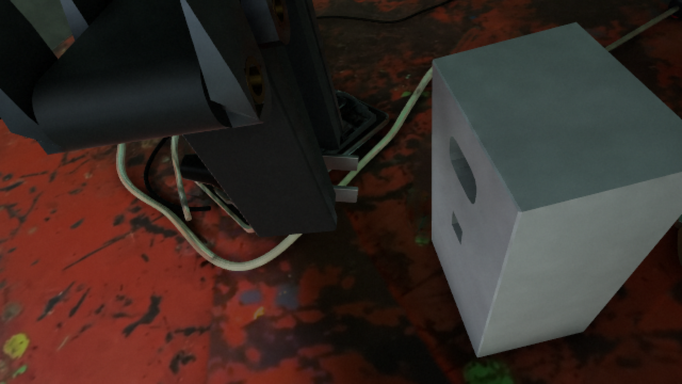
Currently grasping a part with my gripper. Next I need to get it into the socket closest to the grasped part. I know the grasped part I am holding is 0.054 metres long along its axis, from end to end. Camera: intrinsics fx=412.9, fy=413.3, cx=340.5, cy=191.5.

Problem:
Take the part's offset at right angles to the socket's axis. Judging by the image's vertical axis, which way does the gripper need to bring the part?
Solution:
Down

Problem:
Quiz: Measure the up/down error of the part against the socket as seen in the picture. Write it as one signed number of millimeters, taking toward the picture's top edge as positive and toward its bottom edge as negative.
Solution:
+5 mm

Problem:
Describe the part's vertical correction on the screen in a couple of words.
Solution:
Move it down

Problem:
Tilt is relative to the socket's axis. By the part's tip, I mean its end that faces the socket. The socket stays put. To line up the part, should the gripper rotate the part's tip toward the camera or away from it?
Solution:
Rotate the tip 3° toward the camera.

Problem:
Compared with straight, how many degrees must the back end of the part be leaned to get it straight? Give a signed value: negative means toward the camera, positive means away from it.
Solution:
+3°

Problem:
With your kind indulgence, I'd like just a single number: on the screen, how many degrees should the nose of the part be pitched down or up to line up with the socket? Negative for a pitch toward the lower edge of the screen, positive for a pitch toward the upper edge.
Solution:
+18°

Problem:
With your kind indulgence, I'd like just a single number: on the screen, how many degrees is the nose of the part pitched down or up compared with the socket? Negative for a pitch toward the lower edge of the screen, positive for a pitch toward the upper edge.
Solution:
-18°

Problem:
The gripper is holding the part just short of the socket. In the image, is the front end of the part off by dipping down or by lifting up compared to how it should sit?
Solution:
down

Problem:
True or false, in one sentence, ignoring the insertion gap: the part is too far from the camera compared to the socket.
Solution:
False, it is not too far from the camera.

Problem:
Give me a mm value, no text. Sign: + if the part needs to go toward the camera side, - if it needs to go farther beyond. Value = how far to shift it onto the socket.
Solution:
-3

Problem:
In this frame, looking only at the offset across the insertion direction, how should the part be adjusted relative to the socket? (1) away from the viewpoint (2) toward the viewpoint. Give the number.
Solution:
1
